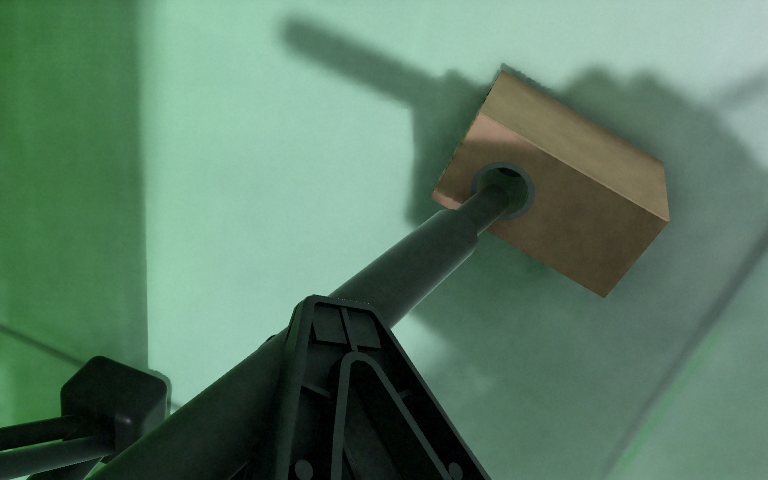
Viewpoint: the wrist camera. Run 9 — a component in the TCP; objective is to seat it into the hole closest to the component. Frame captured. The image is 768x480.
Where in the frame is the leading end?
(495,198)
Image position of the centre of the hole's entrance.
(502,191)
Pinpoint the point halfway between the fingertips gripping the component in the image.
(325,334)
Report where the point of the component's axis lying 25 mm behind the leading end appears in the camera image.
(449,237)
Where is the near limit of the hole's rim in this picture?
(510,168)
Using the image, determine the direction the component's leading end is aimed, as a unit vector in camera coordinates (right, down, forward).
[0.52, -0.38, 0.77]
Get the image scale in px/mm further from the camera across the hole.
3.8
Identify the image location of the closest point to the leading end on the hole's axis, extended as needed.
(501,193)
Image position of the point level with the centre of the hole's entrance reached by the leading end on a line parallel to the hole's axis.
(496,196)
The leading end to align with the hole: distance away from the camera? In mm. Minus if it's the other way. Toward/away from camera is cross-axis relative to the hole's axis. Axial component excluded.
-1.7
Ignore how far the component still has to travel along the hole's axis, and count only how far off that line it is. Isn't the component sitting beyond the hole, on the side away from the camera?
Yes
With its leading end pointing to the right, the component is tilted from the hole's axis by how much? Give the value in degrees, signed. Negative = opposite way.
15
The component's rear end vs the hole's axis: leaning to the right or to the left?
left
